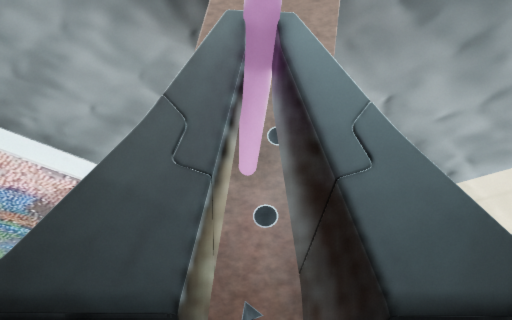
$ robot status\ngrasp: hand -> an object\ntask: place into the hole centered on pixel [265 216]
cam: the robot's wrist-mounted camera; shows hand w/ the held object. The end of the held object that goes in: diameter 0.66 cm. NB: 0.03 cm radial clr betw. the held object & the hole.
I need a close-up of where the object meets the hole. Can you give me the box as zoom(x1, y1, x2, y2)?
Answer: zoom(180, 90, 340, 250)
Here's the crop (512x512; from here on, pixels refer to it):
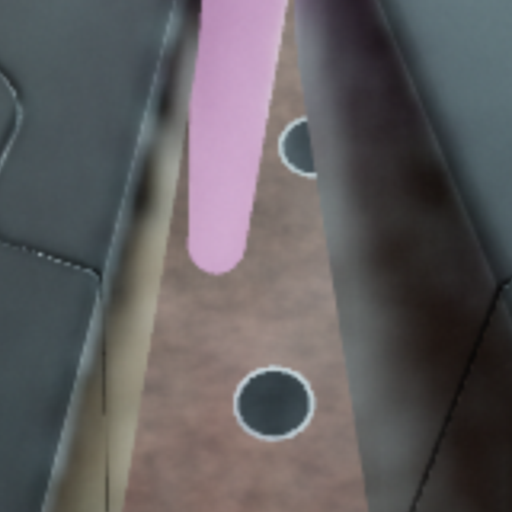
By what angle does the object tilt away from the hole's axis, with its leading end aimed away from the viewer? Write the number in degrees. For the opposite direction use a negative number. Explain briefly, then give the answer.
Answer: If it were straight, the object would be seen about 31° from end-on
It's seen about 29° from end-on
Its rear end leans 31 - 29 = 2° toward the viewer, so its leading end points away from the viewer
So: 2
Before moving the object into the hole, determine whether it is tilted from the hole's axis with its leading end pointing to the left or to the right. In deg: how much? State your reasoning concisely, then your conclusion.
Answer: Leading end at (215, 251)
30 mm back along its center line: (232, 71)
If it were straight, that would be at (194, 60)
The difference has a component of 37.2 px to the right
At about 12.51 px/mm, that's 37.2 / 12.51 = 3.0 mm
Its rear end leans asin(3.0 / 30) = 6° that way, so its leading end points to the left
So: Left, 6 deg
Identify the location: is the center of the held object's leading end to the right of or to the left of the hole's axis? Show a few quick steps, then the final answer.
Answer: Leading end at (215, 251), hole at (273, 403)
Gap along the axis ≈ 12.9 mm
Pushed straight in, it lands at (223, 315)
Its miss has a component of 42.3 px to the left
Scale that way ≈ 9.97 px/mm
Offset = 42.3 / 9.97 = 4.2 mm
So: Left
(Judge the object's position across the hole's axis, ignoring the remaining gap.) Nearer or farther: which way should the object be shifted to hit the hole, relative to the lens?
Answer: Nearer
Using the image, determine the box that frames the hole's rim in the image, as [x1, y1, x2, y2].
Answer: [237, 371, 310, 436]
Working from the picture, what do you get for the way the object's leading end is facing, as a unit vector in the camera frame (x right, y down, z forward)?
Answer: [-0.06, 0.49, 0.87]
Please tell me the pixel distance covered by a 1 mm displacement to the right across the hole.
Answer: 10.1
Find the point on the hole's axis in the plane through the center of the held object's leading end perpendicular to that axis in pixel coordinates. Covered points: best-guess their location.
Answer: (269, 342)
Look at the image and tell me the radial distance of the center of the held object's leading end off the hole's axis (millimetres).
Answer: 11.1 mm
